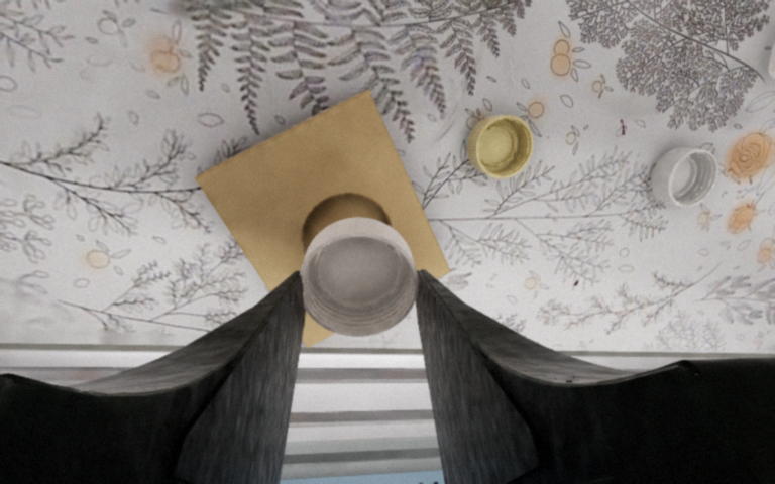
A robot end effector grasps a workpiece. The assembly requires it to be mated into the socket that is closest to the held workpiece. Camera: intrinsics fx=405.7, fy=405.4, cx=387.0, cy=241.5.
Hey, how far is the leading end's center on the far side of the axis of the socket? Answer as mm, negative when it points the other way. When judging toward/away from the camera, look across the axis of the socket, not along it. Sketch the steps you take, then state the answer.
Leading end at x=358, y=265, socket at x=348, y=238
Gap along the axis ≈ 32.7 mm
Pushed straight in, it lands at x=348, y=239
Its miss has a component of 1.3 px further from the camera
Scale that way ≈ 2.12 px/mm
Offset = 1.3 / 2.12 = 0.6 mm
=> 0.6
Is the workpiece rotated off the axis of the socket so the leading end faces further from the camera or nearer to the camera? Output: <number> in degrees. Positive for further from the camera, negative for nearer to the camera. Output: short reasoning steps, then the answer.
Leading end at x=358, y=265
10 mm back along its center line: x=359, y=278
If it were straight, that would be at x=362, y=275
The difference has a component of 1.7 px further from the camera
At about 2.61 px/mm, that's 1.7 / 2.61 = 0.7 mm
Its back end leans asin(0.7 / 10) = 4° that way, so its leading end points nearer to the camera
=> -4
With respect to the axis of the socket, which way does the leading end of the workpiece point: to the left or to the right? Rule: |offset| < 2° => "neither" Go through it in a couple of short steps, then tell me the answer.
Leading end at x=358, y=265
10 mm back along its center line: x=359, y=278
If it were straight, that would be at x=362, y=275
The difference has a component of 4.8 px to the left
At about 2.87 px/mm, that's 4.8 / 2.87 = 1.7 mm
Its back end leans asin(1.7 / 10) = 10° that way, so its leading end points to the right
=> right
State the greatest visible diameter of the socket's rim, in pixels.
92 px
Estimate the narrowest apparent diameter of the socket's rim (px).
87 px
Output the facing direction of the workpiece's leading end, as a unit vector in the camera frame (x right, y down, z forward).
[-0.07, -0.41, 0.91]
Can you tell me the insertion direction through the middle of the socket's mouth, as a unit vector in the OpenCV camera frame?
[-0.21, -0.30, 0.93]
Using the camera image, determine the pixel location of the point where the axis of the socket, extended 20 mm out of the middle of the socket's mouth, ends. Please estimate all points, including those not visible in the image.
x=354, y=252
